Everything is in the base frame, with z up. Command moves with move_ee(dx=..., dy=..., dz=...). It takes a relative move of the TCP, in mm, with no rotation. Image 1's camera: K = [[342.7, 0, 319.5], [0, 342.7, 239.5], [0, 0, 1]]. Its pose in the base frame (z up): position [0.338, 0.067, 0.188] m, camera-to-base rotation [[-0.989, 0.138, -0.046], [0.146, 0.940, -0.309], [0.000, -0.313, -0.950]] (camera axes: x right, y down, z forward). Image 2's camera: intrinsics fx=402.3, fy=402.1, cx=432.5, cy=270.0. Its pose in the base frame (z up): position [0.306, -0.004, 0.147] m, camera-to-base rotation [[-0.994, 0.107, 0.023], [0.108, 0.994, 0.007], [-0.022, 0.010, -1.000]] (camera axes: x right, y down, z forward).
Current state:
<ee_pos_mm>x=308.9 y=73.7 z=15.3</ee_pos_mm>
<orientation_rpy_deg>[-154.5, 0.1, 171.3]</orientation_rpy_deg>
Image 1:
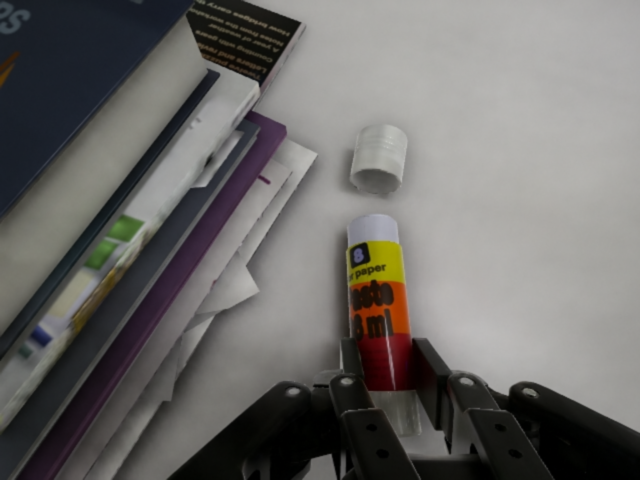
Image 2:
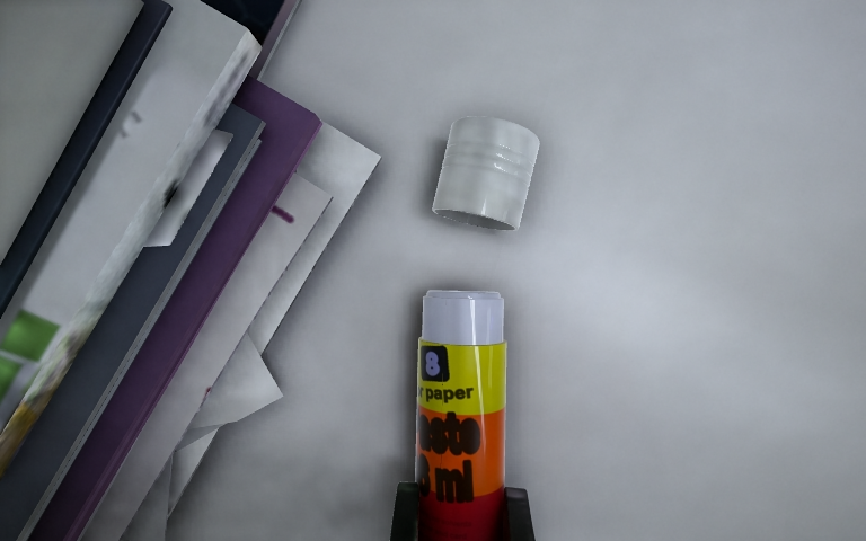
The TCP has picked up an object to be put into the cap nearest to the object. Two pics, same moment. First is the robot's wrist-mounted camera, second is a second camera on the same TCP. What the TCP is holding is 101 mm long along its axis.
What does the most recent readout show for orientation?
[-154.5, 0.1, 171.3]
